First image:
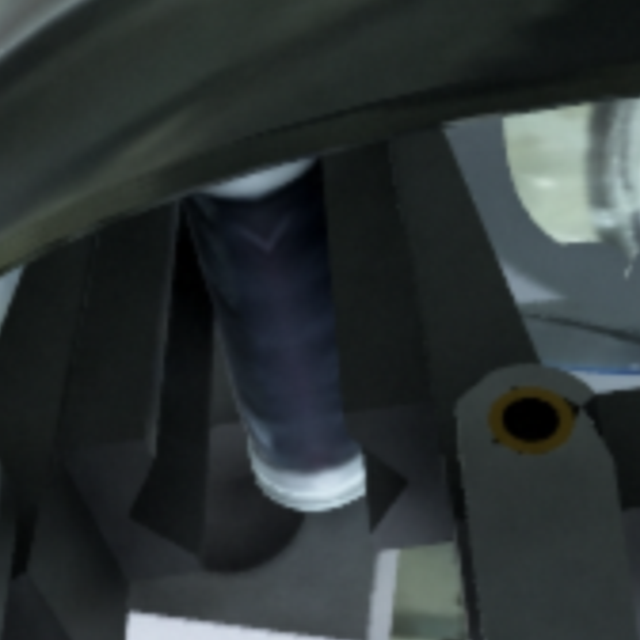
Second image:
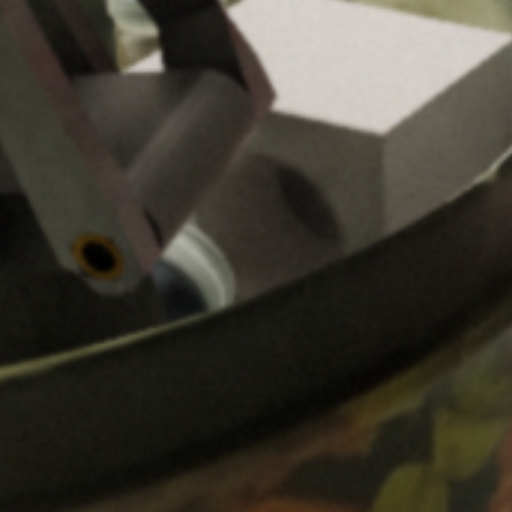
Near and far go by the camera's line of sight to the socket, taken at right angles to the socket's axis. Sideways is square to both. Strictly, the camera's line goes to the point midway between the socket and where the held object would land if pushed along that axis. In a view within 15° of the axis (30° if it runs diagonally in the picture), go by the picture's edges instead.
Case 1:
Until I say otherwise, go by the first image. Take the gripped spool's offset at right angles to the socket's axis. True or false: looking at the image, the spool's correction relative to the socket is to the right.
False
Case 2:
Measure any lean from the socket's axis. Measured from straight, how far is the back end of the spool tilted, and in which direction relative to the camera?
18°, away from the camera
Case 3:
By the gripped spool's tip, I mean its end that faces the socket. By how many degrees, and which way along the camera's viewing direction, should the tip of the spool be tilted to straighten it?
18° away from the camera
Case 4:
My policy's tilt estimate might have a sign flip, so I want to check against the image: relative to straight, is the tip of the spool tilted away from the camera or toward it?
The tip is tilted toward the camera.
